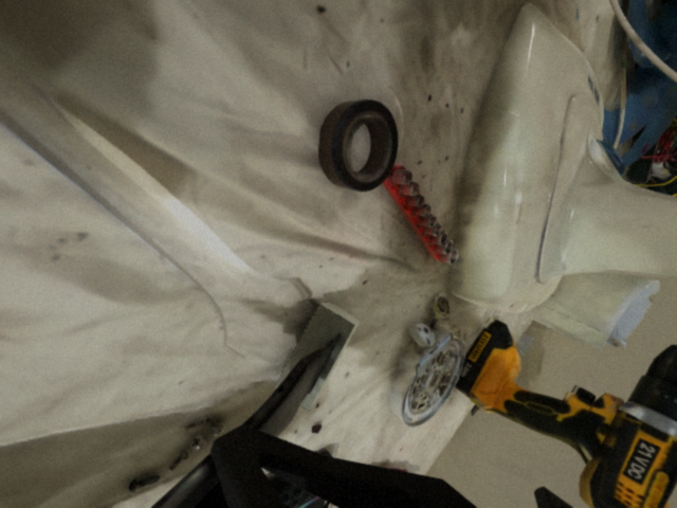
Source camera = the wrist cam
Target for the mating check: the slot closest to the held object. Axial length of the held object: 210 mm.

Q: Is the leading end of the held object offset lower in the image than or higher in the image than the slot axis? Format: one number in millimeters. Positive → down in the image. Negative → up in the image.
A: 0.2

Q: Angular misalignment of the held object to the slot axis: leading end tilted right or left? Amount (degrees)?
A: 8° right

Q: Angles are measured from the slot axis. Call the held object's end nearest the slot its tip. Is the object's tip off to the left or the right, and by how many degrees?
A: The right, 8°

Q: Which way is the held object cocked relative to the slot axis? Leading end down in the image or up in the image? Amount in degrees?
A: 8° up

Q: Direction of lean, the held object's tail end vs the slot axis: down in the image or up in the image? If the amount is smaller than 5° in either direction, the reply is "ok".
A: Down
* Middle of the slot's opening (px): x=322, y=362
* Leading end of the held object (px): x=320, y=366
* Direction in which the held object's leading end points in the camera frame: [0.33, -0.02, 0.94]
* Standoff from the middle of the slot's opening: 8.0 mm
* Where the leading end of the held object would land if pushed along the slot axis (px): x=323, y=363
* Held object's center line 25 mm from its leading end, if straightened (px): x=309, y=377
